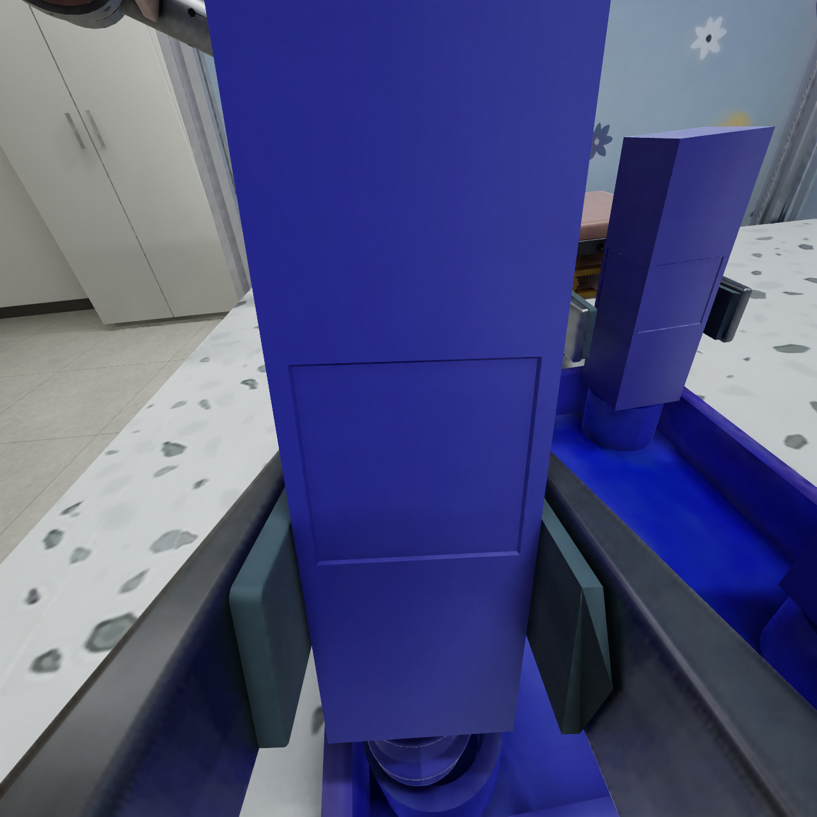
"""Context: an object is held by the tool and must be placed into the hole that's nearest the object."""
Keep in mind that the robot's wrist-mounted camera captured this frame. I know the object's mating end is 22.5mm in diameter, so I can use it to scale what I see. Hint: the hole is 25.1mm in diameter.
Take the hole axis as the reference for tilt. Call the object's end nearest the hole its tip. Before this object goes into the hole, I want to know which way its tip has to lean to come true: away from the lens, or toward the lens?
Away from the lens

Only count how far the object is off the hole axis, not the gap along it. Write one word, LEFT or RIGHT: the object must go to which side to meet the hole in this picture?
RIGHT

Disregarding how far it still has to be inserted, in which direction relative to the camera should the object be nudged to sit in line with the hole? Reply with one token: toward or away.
away

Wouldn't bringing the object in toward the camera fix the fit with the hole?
No

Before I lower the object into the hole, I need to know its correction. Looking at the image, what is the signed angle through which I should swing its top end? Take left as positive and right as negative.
7°

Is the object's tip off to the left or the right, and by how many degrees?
The left, 7°
